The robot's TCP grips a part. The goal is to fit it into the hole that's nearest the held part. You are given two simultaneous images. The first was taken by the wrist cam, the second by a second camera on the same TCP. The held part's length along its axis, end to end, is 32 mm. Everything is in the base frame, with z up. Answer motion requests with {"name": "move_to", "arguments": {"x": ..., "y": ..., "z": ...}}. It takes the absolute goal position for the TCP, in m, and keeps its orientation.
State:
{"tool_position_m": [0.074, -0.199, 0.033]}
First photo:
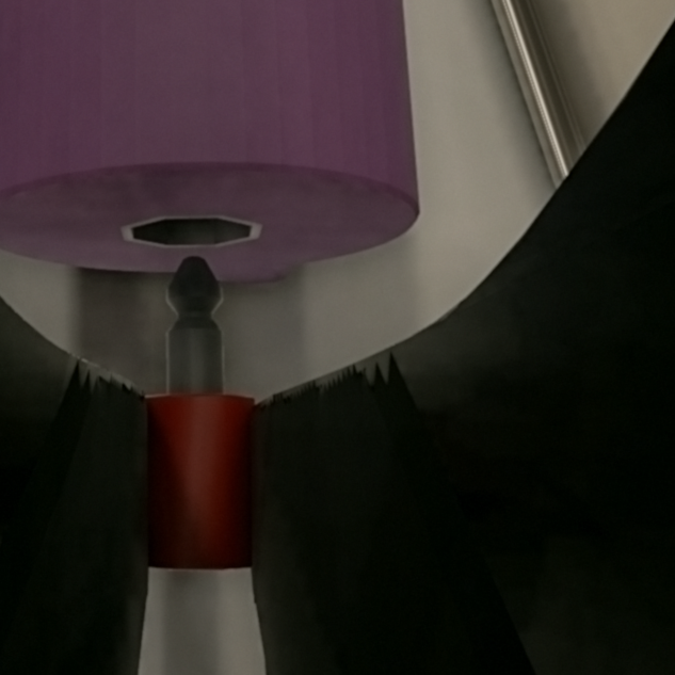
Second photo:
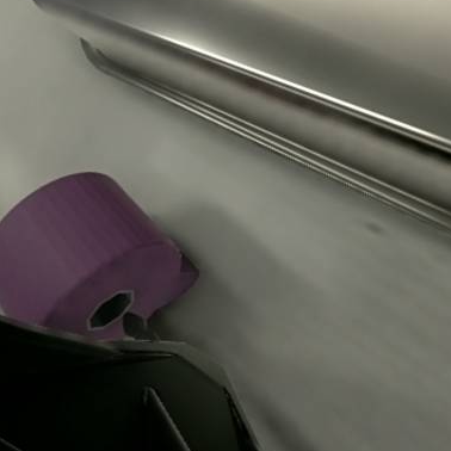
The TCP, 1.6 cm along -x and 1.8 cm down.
{"name": "move_to", "arguments": {"x": 0.058, "y": -0.199, "z": 0.015}}
